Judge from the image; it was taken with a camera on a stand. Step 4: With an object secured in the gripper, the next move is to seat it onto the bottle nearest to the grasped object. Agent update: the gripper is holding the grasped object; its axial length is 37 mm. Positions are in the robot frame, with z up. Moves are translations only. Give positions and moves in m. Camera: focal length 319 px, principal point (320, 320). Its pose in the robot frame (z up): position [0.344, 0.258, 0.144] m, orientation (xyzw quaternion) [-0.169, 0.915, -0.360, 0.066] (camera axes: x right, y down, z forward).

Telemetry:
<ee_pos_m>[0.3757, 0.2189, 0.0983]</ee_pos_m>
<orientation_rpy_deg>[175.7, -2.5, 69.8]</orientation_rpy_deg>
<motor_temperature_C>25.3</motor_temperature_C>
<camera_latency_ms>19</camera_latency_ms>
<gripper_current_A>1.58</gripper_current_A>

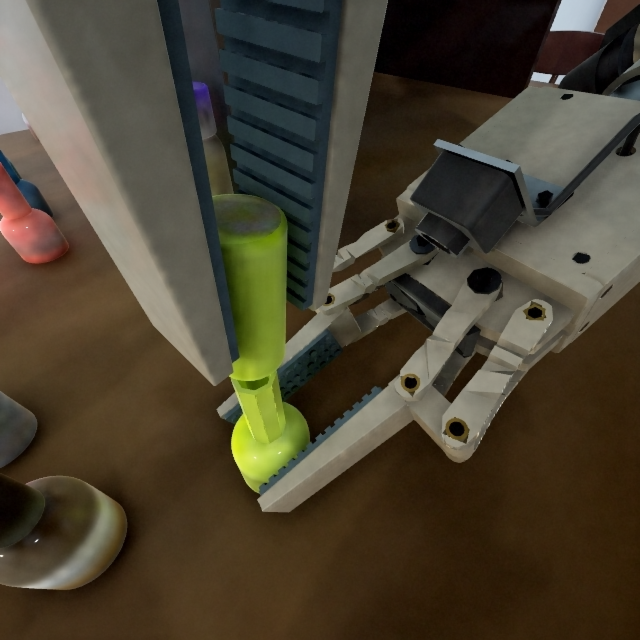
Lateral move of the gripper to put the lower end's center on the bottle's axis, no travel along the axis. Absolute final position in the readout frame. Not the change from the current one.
[0.3784, 0.2168, 0.0983]
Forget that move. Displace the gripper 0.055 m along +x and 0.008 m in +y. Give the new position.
[0.4307, 0.2269, 0.0983]
